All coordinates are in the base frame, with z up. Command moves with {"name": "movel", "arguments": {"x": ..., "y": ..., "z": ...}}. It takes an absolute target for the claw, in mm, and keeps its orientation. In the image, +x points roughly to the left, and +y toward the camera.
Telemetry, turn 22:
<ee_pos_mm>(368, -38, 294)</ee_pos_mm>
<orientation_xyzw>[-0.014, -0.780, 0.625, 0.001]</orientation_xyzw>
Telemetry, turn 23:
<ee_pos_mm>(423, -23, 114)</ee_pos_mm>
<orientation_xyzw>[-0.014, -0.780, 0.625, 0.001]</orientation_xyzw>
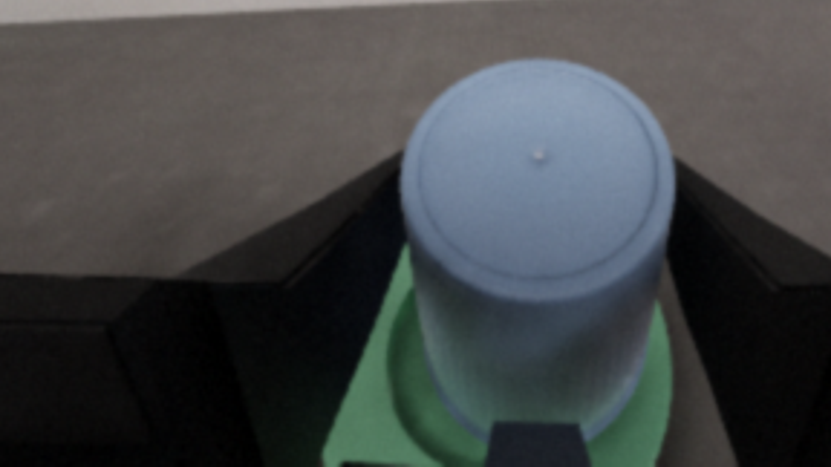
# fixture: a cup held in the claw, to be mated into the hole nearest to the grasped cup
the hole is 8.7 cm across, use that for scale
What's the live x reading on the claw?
423 mm
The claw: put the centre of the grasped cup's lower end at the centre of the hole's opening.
{"name": "movel", "arguments": {"x": 437, "y": -23, "z": 97}}
